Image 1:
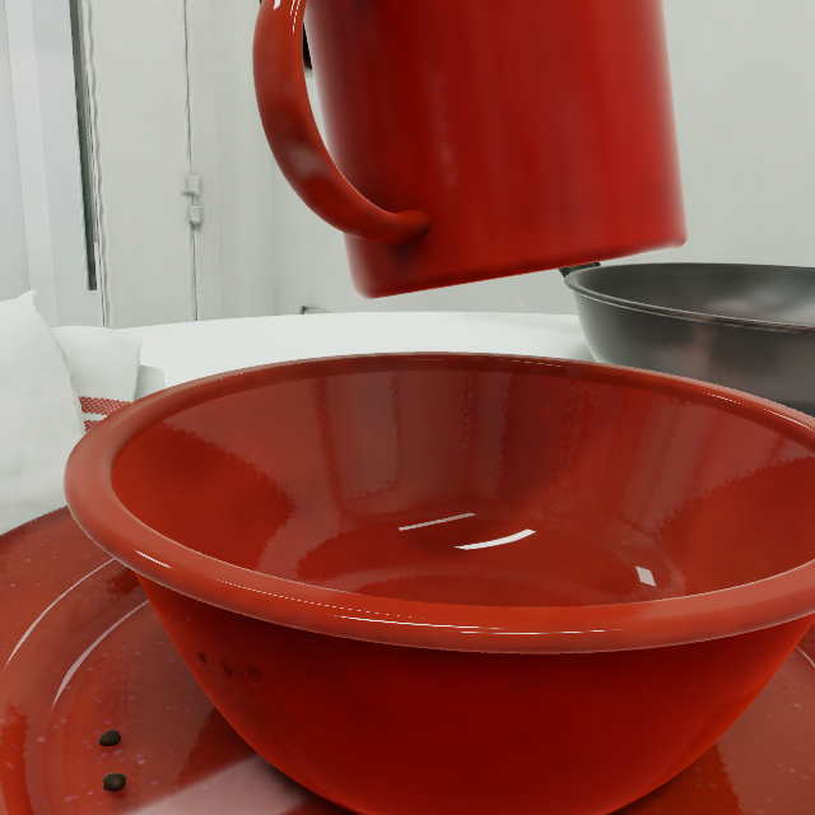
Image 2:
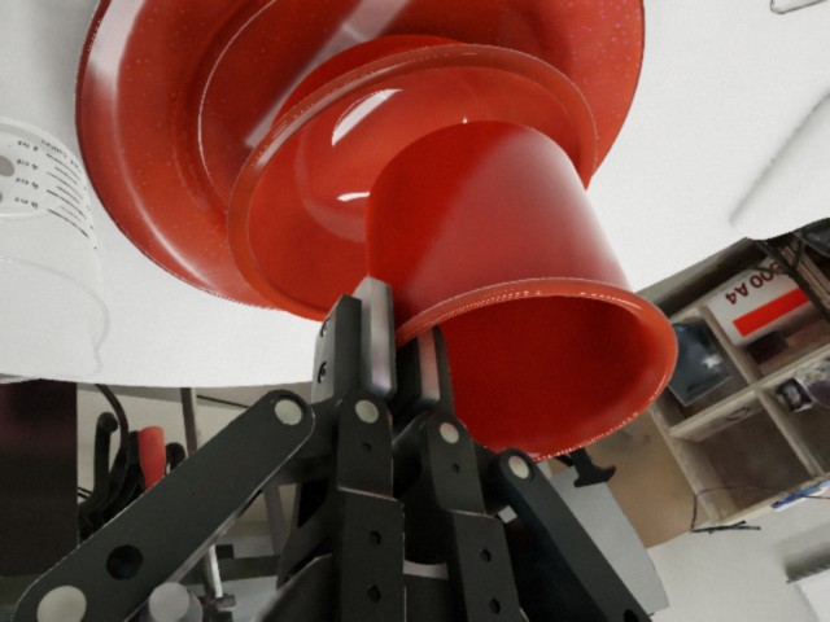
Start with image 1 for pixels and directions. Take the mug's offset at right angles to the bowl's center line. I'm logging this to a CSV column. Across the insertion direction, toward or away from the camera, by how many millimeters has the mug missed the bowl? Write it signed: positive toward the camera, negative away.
-34.2
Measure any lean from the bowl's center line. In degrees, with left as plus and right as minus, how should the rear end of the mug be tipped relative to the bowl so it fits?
-12°
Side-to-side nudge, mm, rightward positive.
-8.0 mm
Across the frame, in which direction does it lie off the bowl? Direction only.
right
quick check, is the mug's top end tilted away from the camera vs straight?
yes
